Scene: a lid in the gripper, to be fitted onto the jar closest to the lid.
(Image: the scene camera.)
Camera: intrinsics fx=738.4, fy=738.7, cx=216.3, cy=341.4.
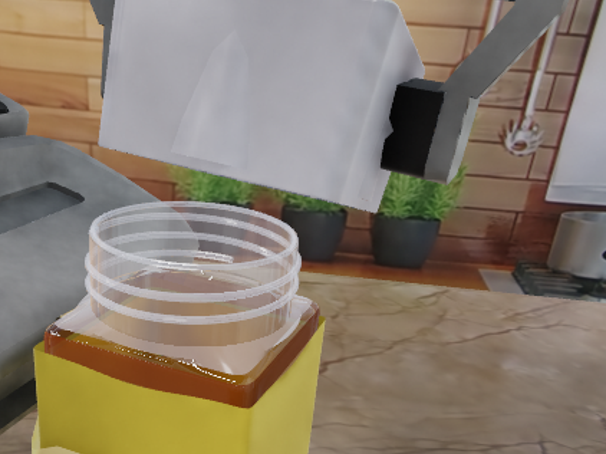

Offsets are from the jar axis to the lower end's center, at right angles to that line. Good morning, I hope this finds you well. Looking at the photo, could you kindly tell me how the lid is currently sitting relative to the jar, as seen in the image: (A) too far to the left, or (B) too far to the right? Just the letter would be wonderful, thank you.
B
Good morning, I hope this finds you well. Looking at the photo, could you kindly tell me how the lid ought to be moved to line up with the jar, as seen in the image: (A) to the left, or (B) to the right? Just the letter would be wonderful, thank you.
A
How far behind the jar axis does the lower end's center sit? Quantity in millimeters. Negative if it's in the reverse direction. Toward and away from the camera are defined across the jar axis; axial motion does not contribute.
-2.1
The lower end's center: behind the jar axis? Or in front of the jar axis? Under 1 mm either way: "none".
In front
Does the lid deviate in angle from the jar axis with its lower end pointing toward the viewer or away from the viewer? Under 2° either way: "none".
Toward
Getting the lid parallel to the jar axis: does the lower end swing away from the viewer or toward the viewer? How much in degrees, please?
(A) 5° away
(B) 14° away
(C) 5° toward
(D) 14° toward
B
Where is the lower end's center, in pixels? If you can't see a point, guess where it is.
[248, 182]
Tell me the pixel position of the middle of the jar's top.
[194, 229]
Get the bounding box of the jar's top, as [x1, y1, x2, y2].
[89, 200, 298, 265]
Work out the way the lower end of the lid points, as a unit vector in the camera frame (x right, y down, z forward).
[-0.23, 0.95, 0.21]
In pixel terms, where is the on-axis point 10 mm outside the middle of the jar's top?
[196, 186]
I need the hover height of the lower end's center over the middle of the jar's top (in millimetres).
12.1 mm
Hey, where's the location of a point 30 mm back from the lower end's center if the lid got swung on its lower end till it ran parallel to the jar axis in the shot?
[260, 36]
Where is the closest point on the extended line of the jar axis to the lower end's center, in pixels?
[197, 176]
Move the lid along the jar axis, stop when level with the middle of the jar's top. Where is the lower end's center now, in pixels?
[244, 235]
